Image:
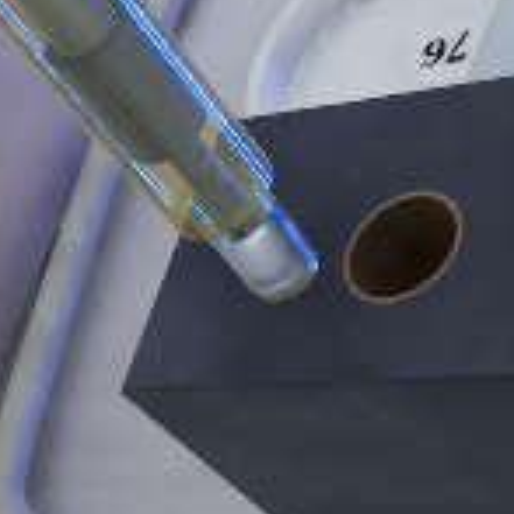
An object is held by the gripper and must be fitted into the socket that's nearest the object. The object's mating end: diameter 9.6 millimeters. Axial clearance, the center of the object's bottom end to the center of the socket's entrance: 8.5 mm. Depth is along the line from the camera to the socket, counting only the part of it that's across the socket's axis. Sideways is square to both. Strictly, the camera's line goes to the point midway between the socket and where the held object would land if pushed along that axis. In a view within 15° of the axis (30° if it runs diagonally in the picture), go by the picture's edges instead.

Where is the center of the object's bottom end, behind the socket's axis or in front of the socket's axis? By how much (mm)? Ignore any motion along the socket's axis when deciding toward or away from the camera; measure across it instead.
2 mm in front
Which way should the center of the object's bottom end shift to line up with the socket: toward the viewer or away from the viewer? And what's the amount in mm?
2 mm away
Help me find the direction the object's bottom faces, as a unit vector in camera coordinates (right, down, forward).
[0.48, 0.57, 0.67]
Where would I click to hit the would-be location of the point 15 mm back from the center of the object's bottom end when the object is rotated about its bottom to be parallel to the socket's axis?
(187, 170)
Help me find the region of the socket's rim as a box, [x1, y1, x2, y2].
[348, 195, 456, 297]
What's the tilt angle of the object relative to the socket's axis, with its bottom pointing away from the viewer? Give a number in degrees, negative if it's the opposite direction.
0
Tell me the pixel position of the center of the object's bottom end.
(286, 273)
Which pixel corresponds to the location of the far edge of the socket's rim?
(373, 217)
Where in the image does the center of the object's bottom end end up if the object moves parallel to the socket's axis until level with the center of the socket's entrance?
(337, 325)
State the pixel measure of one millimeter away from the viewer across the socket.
7.5
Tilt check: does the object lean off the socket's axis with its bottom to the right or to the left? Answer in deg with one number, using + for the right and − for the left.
-3
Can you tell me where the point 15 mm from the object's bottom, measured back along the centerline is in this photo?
(195, 163)
